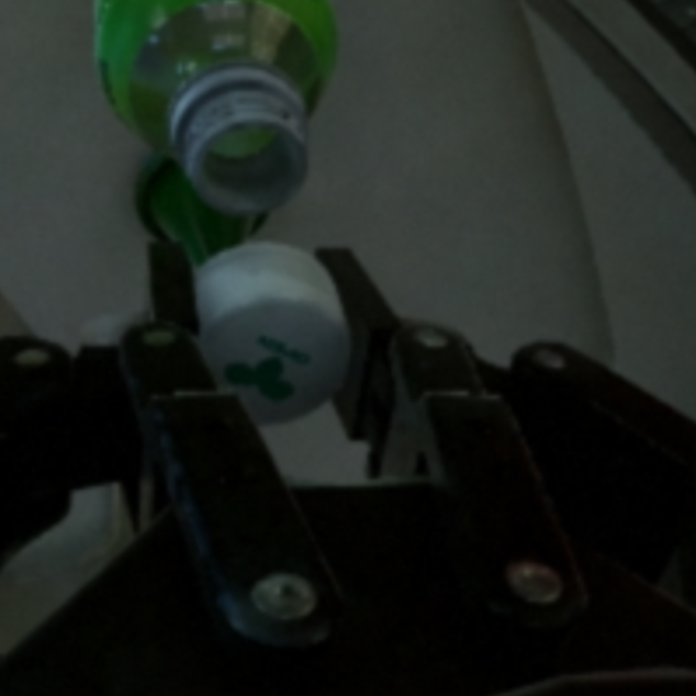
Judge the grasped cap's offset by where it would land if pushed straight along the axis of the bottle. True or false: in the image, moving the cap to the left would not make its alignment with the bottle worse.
False
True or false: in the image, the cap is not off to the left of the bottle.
False
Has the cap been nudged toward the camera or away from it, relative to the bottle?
Away from it
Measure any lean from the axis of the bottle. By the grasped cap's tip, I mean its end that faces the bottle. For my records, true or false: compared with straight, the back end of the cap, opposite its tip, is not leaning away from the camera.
True
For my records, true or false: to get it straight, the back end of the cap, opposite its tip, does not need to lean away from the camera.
False
